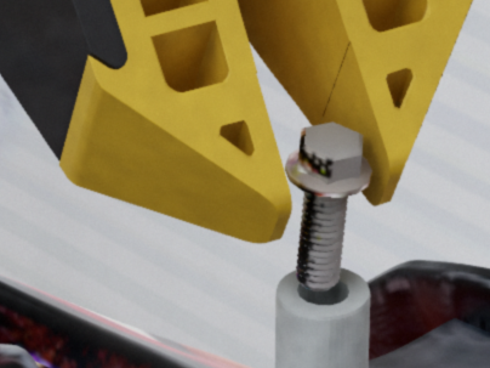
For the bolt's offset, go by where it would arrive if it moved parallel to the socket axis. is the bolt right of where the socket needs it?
no
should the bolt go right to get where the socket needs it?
yes
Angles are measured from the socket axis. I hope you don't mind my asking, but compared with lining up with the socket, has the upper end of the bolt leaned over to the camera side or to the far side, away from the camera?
Camera side
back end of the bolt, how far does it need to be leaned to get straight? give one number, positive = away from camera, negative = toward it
+1.8°
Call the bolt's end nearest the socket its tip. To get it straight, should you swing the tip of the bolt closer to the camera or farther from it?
closer
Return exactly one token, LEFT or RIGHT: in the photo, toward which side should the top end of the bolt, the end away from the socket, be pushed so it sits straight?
LEFT
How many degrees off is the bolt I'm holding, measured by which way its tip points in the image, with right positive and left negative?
-3.1°
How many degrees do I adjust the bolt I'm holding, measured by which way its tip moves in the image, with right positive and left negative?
3.1°
